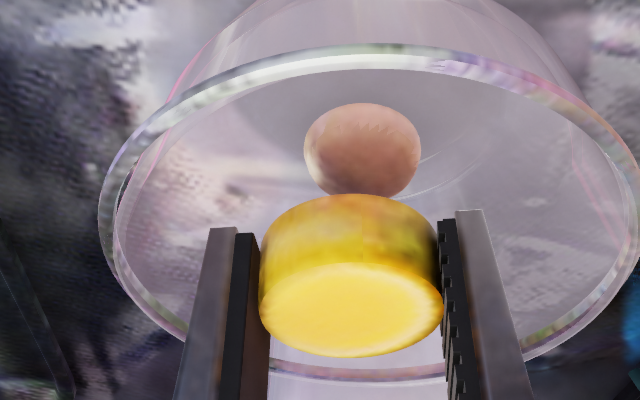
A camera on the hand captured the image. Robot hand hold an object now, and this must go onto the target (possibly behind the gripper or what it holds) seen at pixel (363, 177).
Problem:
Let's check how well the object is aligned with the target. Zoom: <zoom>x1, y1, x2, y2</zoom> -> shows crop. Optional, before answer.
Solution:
<zoom>250, 100, 520, 370</zoom>
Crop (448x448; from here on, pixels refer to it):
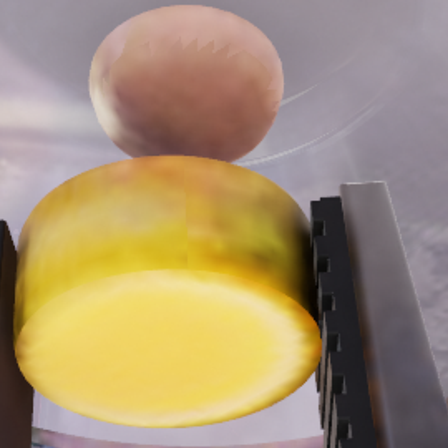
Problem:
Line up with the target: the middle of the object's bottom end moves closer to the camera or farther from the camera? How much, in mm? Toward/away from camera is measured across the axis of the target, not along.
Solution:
2.2 mm farther
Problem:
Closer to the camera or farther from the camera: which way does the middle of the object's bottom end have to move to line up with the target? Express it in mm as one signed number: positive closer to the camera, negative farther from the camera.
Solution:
-2.2
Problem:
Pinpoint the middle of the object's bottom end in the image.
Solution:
[164, 245]
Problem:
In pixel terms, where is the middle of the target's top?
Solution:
[188, 129]
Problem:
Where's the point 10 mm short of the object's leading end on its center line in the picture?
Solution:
[164, 323]
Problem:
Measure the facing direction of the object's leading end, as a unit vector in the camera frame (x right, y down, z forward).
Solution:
[0.03, -0.76, 0.65]
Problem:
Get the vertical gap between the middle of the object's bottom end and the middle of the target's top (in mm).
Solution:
19.2
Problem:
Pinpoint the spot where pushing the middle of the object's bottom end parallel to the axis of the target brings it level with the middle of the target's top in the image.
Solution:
[164, 116]
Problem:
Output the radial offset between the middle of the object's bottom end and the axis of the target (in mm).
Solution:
3.6
